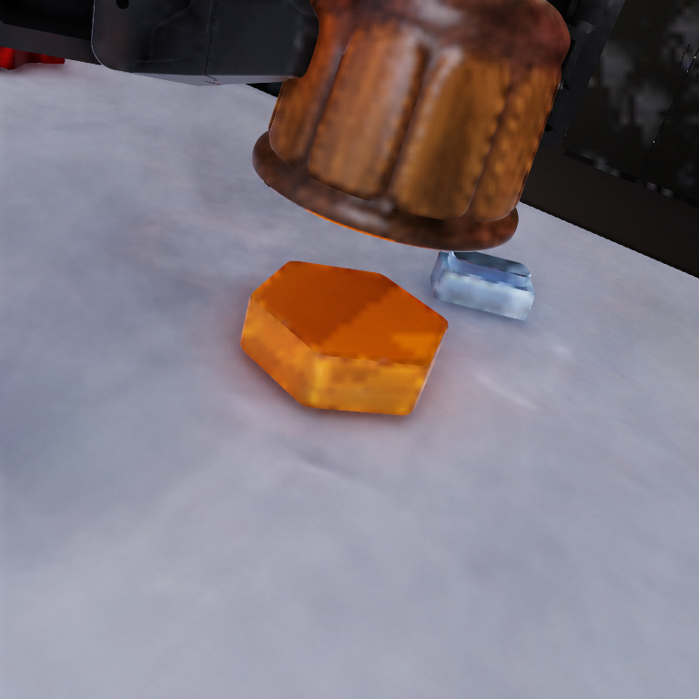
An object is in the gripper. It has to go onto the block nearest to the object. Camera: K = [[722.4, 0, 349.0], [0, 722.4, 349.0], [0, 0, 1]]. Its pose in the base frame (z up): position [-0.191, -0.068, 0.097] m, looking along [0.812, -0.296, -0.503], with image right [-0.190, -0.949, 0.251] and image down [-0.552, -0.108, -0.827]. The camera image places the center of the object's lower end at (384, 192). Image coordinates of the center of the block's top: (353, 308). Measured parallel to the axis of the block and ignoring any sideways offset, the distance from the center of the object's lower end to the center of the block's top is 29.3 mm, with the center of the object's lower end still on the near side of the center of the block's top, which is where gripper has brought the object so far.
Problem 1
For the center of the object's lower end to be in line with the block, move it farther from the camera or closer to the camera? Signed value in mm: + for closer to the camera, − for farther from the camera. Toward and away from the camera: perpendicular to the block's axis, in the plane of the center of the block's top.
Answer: 3.5

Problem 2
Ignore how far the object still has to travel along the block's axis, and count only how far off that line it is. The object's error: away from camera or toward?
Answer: Away from the camera.

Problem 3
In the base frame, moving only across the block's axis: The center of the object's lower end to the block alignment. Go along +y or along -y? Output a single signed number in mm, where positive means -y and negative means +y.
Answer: -0.4

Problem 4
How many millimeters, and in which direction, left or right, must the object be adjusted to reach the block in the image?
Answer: 0.8 mm, right

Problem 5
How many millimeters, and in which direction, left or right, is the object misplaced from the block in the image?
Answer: 0.8 mm, left

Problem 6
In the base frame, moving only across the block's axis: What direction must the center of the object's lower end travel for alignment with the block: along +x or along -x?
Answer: -x

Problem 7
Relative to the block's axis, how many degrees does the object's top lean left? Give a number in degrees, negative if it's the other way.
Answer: -1

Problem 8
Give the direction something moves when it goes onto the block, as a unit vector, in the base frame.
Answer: [0.00, 0.00, -1.00]

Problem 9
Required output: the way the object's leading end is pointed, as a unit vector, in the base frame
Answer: [0.00, 0.01, -1.00]

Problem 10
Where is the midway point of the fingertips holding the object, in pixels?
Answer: (443, 85)

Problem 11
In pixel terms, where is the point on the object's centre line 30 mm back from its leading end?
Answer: (425, 60)

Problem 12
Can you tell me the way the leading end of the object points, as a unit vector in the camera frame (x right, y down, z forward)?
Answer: [-0.26, 0.82, 0.50]

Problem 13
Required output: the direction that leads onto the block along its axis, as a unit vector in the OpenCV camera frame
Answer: [-0.25, 0.83, 0.50]

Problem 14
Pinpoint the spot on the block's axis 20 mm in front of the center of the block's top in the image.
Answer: (375, 235)

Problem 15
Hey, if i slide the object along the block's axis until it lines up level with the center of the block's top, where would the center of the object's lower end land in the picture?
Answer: (352, 301)

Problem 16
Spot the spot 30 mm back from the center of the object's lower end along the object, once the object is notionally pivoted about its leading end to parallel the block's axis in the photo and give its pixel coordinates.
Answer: (423, 59)
